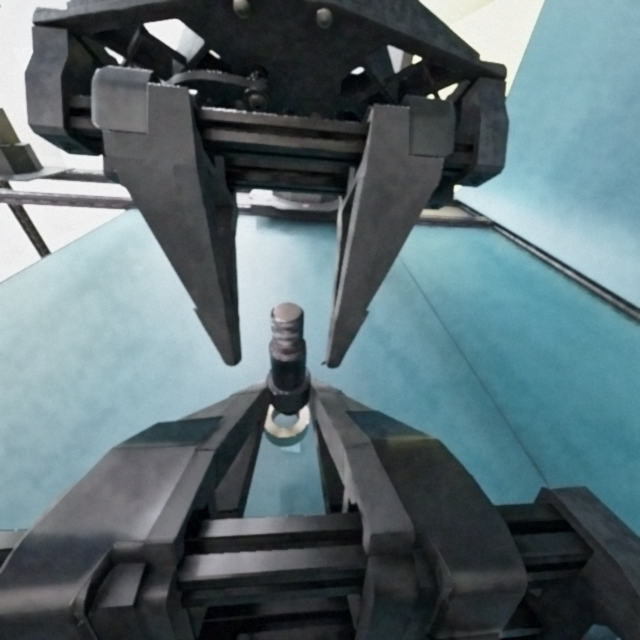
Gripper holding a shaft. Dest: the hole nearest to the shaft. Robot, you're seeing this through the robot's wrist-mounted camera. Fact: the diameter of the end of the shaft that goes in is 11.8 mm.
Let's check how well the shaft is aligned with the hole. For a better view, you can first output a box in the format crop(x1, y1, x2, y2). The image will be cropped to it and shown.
crop(230, 320, 350, 440)
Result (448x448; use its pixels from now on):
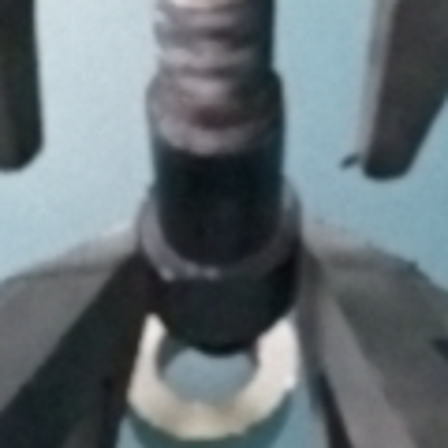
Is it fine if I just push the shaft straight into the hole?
Not yet. Tilt the shaft's tail end 5.2° to the far side, pivoting on its bottom. Shift the shaft 1.8 mm left. Then push it straight in.
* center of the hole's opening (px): (208, 354)
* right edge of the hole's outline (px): (262, 351)
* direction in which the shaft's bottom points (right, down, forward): [-0.07, 0.72, 0.69]
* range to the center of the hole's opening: 15.1 cm
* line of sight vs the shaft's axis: 28.0°
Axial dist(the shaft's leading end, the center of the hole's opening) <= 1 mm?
no
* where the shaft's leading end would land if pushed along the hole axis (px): (221, 352)
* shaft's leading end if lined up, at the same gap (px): (208, 324)
